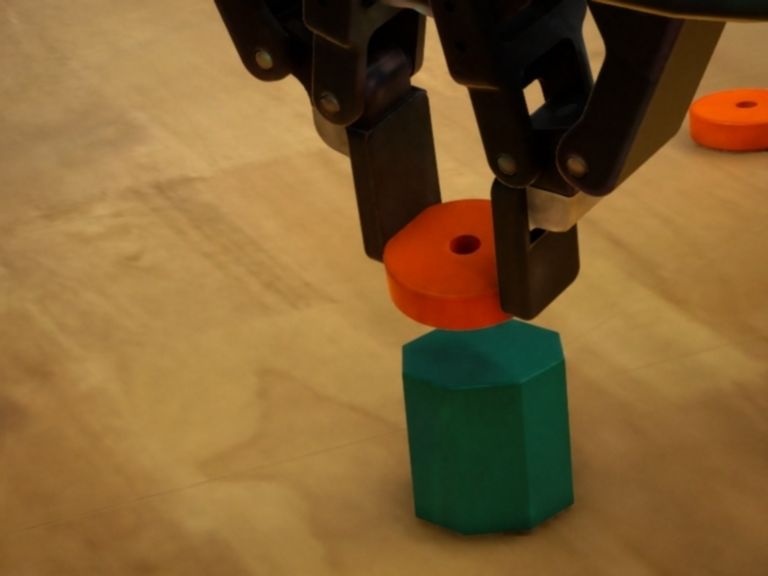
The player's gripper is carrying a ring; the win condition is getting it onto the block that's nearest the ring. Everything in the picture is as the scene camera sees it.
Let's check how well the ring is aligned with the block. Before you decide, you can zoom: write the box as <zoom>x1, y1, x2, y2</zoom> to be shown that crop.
<zoom>300, 170, 670, 540</zoom>
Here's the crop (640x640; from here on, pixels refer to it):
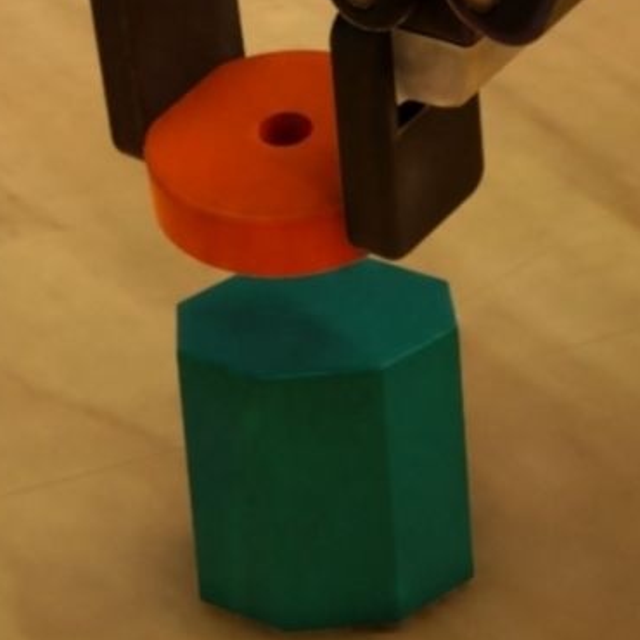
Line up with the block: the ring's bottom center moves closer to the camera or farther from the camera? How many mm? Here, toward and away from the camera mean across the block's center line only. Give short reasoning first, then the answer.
Bottom at (292, 190), block at (315, 313)
Gap along the axis ≈ 17.6 mm
Pushed straight on, it lands at (301, 312)
Its miss has a component of 2.1 px farther from the camera
Scale that way ≈ 3.07 px/mm
Offset = 2.1 / 3.07 = 0.7 mm
Final answer: closer, 0.7 mm
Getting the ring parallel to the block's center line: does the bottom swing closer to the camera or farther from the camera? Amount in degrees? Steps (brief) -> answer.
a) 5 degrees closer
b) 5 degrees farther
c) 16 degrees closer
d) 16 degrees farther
If it were straight, the ring would be seen about 68° from end-on
It's seen about 52° from end-on
Its top leans 68 - 52 = 16° closer to the camera, so its bottom points farther from the camera
Final answer: c
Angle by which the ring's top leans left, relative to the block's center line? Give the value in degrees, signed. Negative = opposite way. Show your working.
Bottom at (292, 190)
10 mm back along its center line: (284, 130)
If it were straight, that would be at (286, 120)
The difference has a component of 3.1 px left
At about 7.67 px/mm, that's 3.1 / 7.67 = 0.4 mm
Its top leans asin(0.4 / 10) = 2° that way, so its bottom points right
Final answer: +2
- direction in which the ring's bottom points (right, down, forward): [0.13, 0.78, 0.61]
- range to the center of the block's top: 52.0 cm
